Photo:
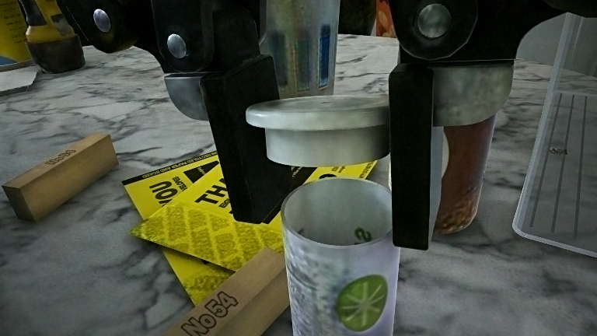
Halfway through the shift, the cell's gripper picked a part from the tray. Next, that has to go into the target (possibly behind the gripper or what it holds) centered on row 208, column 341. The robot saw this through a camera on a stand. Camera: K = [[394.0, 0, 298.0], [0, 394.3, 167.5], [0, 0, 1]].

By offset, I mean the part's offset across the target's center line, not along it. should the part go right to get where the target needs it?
yes
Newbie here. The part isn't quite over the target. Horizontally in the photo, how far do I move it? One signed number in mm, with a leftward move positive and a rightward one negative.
-2.9 mm
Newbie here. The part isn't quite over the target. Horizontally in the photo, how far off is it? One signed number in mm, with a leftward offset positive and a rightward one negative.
+2.9 mm
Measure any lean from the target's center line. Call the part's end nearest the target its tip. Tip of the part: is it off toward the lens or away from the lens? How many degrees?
Toward the lens, 15°
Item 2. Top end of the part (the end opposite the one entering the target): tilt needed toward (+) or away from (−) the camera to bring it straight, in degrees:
15°
